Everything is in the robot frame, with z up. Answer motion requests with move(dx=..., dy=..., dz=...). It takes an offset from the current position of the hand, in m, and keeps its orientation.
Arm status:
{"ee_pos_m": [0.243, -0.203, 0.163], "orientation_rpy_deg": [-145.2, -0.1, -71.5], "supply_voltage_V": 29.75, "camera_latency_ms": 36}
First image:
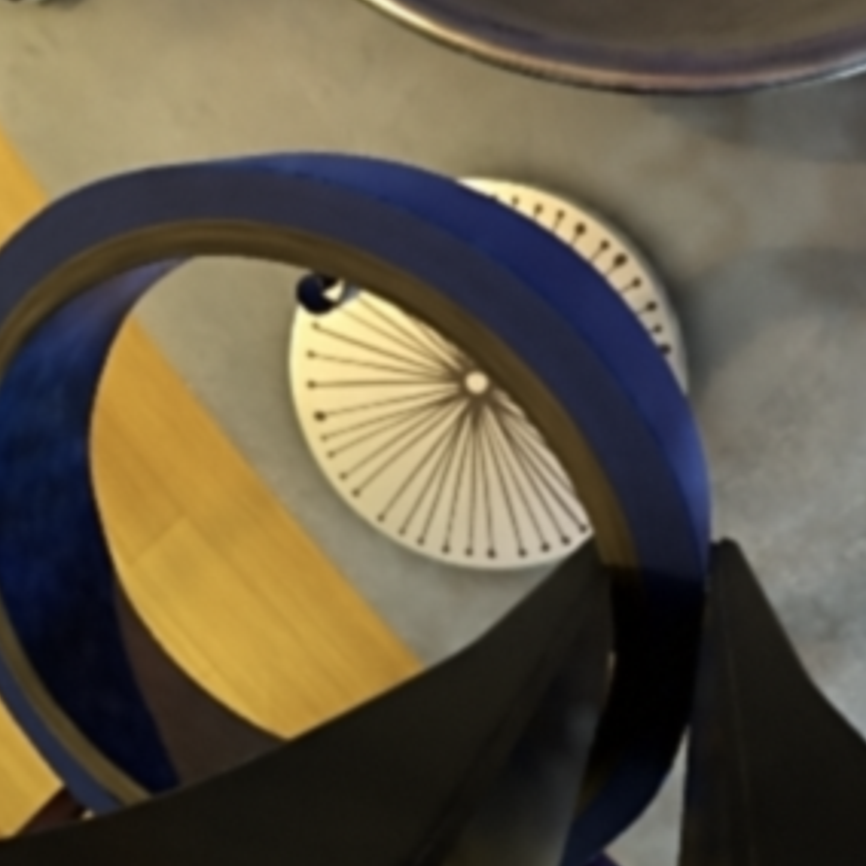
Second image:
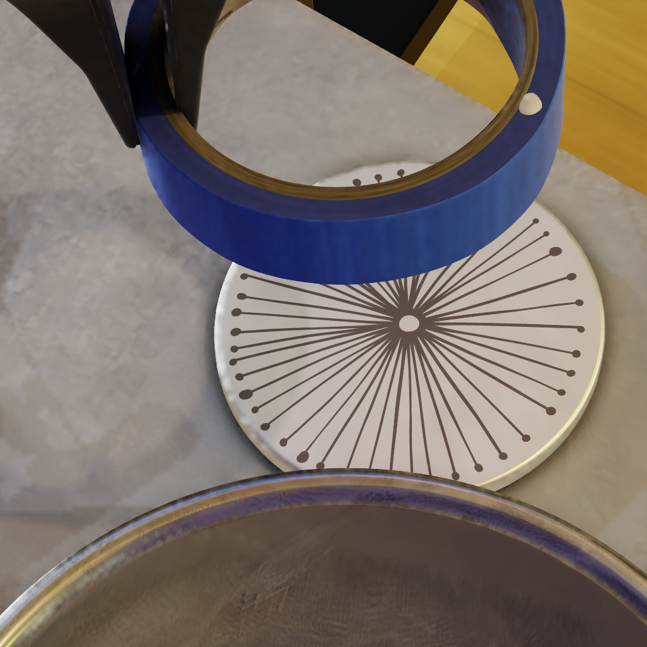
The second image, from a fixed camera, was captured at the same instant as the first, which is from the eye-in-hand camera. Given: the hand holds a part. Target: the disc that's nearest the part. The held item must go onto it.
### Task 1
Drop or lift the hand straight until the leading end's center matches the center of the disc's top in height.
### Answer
move(dx=0.000, dy=0.000, dz=-0.124)
